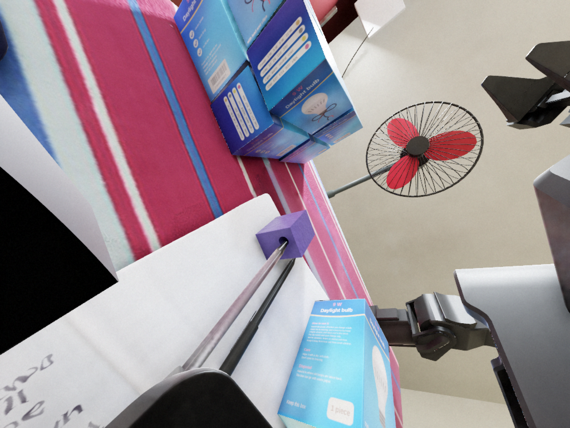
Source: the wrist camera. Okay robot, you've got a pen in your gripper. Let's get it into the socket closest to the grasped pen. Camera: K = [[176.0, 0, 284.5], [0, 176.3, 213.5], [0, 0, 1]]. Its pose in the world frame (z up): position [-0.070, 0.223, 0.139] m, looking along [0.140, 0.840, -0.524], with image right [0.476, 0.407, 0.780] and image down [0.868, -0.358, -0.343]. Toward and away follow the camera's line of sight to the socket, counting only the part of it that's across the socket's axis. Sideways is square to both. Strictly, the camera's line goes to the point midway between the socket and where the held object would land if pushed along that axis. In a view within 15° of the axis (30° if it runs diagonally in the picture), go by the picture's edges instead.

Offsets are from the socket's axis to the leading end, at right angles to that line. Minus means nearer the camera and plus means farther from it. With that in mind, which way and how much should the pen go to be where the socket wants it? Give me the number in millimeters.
+2.0 mm

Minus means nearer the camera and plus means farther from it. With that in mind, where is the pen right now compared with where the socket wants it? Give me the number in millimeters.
-2.0 mm

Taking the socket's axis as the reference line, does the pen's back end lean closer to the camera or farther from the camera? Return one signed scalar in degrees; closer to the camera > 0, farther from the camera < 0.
-3.6

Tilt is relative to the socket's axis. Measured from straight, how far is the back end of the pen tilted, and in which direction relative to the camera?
3.6°, away from the camera

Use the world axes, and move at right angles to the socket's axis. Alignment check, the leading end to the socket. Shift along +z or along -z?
-z

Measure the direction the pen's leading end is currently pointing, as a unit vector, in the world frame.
[-0.05, 1.00, 0.05]

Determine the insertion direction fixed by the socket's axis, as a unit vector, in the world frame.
[0.00, 1.00, 0.00]

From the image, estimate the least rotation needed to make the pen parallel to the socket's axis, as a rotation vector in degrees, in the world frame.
[-3, 0, -3]
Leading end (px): [286, 242]
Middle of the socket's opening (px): [283, 241]
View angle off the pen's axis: 42.7°
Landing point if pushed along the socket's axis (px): [286, 241]
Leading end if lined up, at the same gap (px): [283, 241]
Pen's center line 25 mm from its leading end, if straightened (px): [274, 257]
